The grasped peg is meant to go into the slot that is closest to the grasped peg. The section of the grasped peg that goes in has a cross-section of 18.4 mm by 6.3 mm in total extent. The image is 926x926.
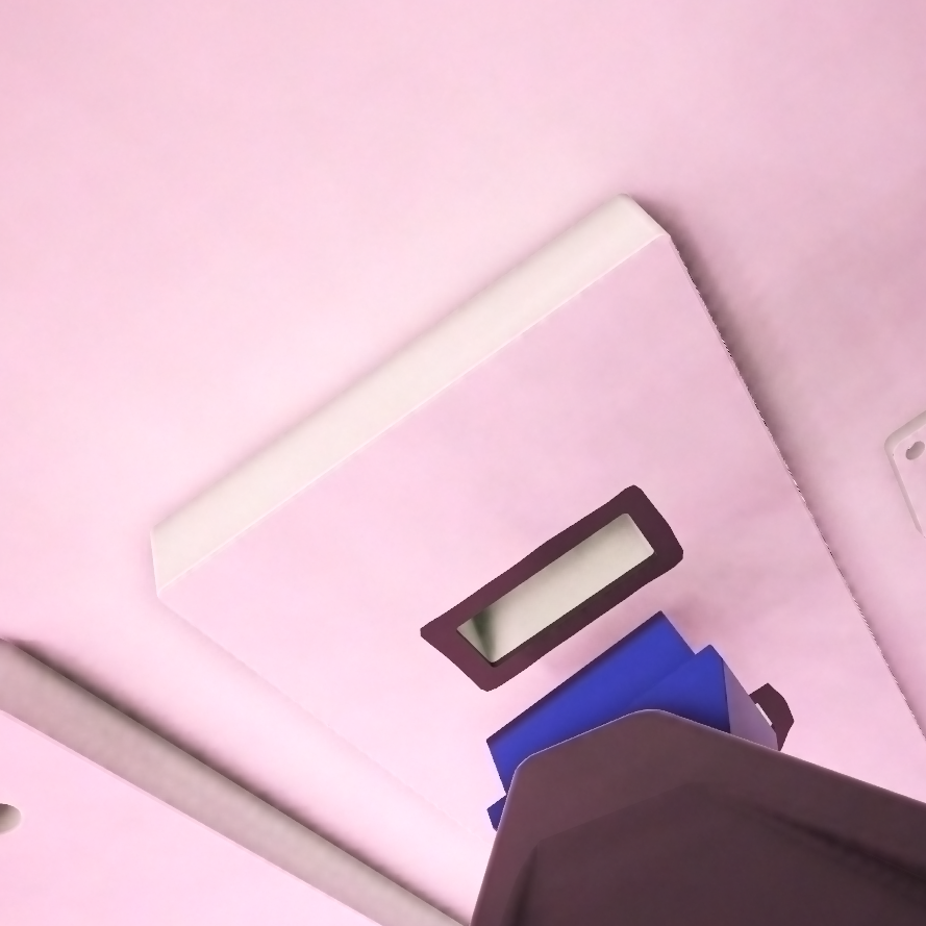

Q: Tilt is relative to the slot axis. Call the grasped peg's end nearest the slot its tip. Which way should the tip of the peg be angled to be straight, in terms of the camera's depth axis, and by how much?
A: Toward the camera, 14.8°
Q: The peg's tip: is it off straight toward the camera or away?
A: Away, by 14.8°.
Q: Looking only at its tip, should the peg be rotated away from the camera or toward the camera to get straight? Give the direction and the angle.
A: Toward the camera, 14.8°
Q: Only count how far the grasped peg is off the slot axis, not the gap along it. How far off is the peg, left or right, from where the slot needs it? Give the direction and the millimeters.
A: 1.7 mm left
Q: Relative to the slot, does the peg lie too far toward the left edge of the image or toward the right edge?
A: It lies too far toward the left edge.
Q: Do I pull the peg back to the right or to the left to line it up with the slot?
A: right
